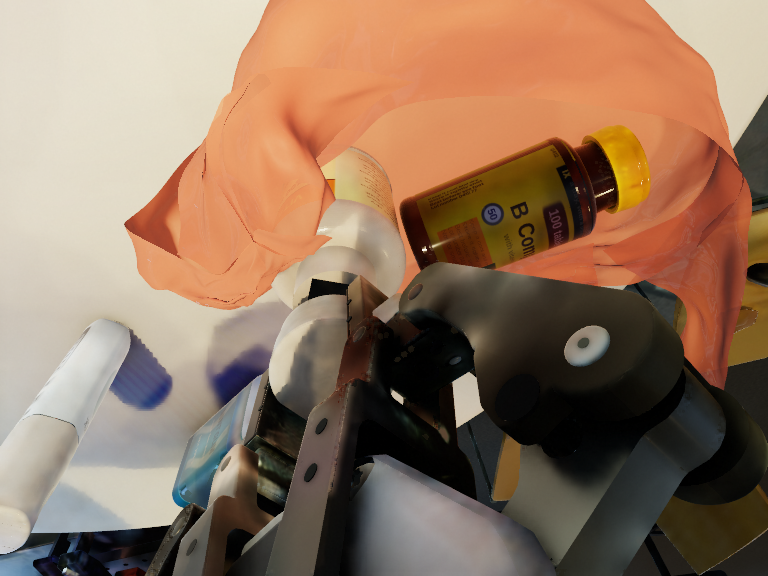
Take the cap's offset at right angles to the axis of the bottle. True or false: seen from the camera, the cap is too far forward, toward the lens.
False

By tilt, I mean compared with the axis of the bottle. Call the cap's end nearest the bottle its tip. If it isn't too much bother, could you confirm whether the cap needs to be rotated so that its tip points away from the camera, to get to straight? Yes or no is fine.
No

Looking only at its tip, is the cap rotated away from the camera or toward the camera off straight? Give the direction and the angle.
Away from the camera, 15°
